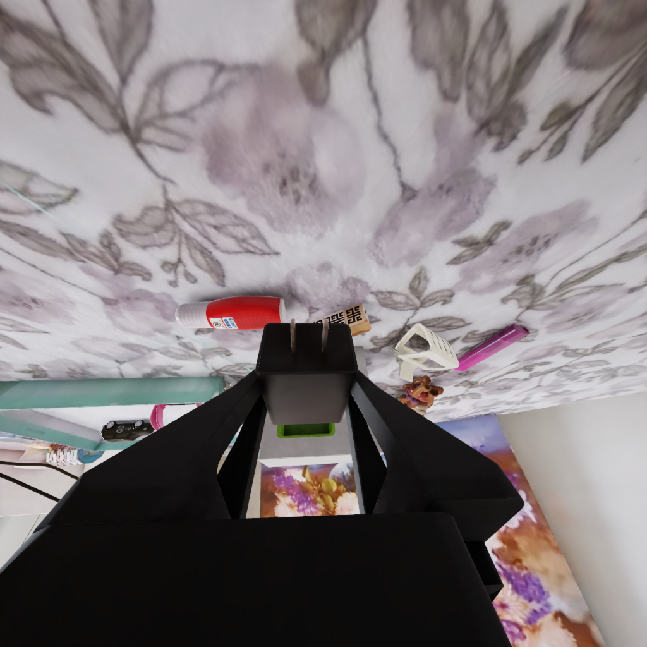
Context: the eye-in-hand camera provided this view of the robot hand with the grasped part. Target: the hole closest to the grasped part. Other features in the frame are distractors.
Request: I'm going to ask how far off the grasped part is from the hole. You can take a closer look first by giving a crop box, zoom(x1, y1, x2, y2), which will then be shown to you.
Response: zoom(170, 280, 420, 530)
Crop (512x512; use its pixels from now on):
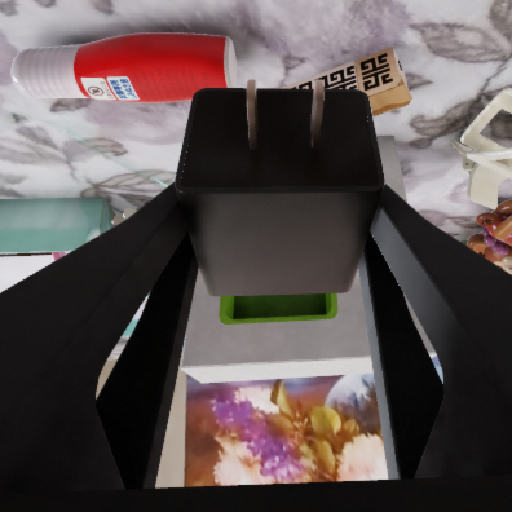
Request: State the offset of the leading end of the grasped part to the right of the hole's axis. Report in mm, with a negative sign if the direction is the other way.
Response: 1.8
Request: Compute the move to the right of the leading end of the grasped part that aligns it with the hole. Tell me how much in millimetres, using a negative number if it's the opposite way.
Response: -1.8
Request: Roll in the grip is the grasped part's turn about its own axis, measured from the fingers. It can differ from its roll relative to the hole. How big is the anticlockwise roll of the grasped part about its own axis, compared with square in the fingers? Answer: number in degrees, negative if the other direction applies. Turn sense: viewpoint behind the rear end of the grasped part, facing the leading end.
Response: 1
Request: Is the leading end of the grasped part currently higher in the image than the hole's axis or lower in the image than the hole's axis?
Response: Lower
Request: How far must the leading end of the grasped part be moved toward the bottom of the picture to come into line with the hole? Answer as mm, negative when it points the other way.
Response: -7.8
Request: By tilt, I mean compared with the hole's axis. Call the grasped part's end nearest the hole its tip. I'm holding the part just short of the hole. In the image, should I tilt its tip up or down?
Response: Up
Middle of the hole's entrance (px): (279, 277)
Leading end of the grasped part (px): (280, 245)
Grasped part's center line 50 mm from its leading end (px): (282, 139)
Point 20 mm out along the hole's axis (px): (278, 261)
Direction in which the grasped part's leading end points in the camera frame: [-0.06, 0.71, 0.70]
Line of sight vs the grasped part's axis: 25°
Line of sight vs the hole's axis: 16°
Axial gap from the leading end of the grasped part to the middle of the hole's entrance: 59.2 mm
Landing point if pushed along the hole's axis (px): (282, 297)
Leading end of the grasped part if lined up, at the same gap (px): (275, 220)
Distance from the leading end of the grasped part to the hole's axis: 8.0 mm
